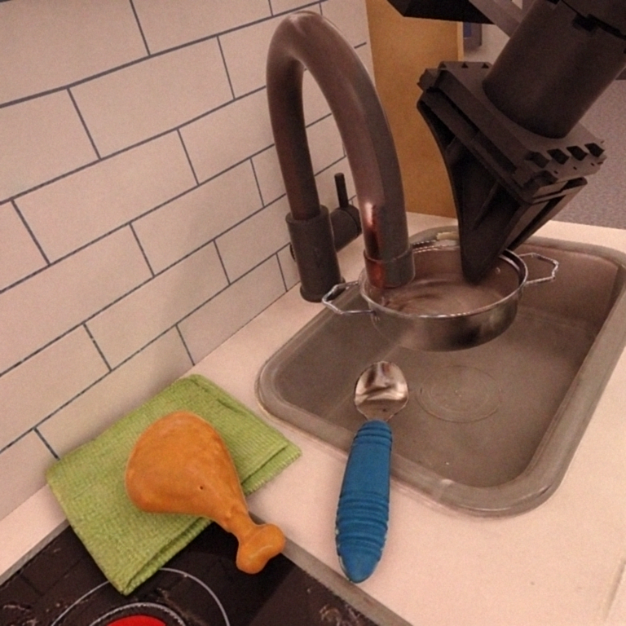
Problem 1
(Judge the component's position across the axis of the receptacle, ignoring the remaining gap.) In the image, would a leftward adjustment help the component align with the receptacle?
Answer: No
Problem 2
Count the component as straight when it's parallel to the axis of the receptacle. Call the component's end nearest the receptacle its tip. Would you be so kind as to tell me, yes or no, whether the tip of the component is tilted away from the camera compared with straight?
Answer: No
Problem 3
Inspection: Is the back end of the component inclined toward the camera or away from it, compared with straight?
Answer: The back end is inclined 5° away from the camera.
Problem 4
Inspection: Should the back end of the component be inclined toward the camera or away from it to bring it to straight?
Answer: The back end should be inclined 5° toward the camera.
